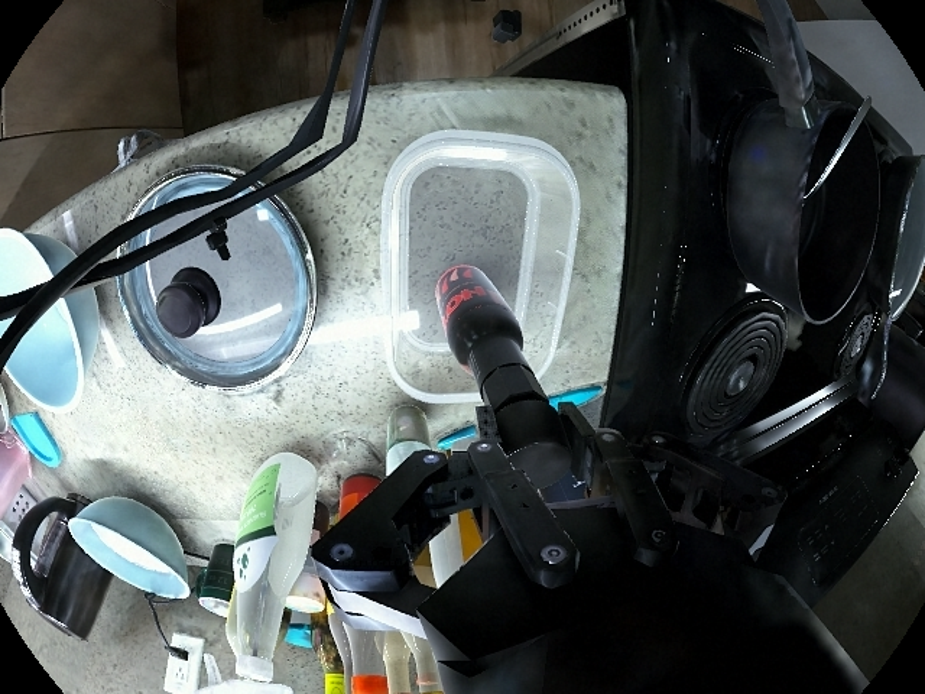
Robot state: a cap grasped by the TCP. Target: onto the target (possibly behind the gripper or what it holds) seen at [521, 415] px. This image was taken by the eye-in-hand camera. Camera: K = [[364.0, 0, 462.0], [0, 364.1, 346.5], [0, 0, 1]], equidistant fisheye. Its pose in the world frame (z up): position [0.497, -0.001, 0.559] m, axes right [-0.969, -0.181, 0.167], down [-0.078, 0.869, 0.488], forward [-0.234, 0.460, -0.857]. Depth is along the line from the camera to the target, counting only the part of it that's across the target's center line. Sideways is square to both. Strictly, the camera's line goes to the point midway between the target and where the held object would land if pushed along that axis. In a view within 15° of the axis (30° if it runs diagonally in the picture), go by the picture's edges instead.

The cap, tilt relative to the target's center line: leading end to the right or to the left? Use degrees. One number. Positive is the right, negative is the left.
7
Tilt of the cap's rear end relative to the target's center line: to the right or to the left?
left
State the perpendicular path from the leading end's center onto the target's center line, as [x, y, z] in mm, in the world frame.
[1.7, -4.5, 0.0]
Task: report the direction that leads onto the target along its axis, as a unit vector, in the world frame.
[0.00, 0.00, -1.00]
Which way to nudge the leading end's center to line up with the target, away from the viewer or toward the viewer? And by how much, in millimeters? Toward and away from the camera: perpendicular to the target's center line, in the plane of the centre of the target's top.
toward, 4.7 mm
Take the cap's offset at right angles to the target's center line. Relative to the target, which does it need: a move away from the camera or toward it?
toward
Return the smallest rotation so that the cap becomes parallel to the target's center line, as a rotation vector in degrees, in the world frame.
[3, -7, 0]
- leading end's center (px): (524, 427)
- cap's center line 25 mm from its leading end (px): (534, 468)
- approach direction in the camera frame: [-0.17, -0.49, 0.86]
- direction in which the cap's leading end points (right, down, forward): [-0.04, -0.52, 0.86]
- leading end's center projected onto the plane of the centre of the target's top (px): (522, 422)
